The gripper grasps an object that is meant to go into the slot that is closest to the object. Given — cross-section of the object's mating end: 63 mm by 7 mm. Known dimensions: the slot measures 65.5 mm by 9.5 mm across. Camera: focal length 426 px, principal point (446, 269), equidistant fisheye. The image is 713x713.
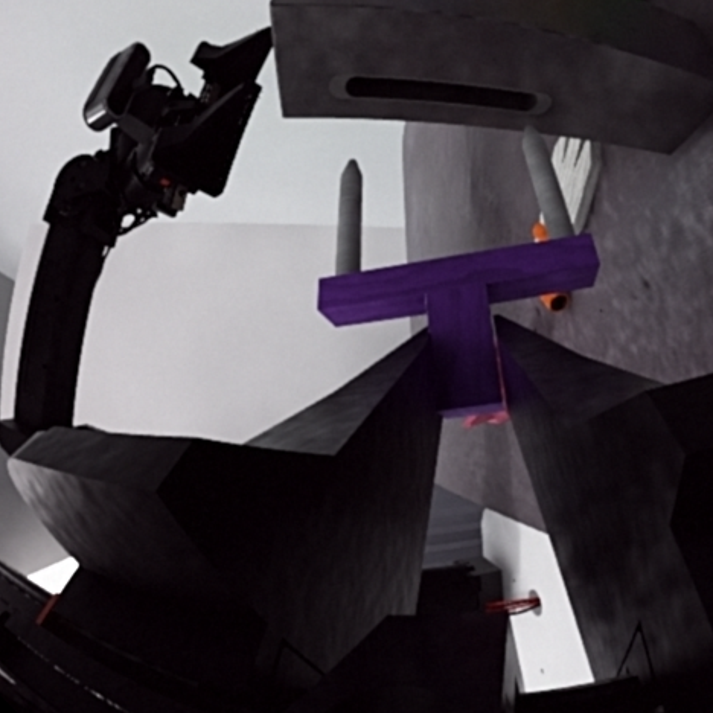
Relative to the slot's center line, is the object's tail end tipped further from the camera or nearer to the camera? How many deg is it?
nearer, 8°
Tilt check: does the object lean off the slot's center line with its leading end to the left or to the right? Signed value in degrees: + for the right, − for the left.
-1
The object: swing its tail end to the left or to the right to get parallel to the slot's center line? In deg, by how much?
left, 1°
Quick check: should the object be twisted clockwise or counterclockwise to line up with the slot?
clockwise
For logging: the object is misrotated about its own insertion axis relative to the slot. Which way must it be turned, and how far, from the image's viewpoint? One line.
clockwise 21 degrees
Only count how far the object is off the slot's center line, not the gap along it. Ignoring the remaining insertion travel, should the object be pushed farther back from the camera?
No.
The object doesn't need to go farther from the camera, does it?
No, it doesn't.
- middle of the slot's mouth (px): (445, 92)
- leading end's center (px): (439, 143)
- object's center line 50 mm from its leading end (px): (457, 288)
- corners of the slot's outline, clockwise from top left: (345, 76), (541, 95), (531, 112), (344, 97)
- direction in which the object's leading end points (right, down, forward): [-0.10, -0.87, 0.48]
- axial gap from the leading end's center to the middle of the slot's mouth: 19.2 mm
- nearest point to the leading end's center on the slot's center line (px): (450, 137)
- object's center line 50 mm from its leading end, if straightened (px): (453, 299)
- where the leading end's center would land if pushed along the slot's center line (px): (435, 99)
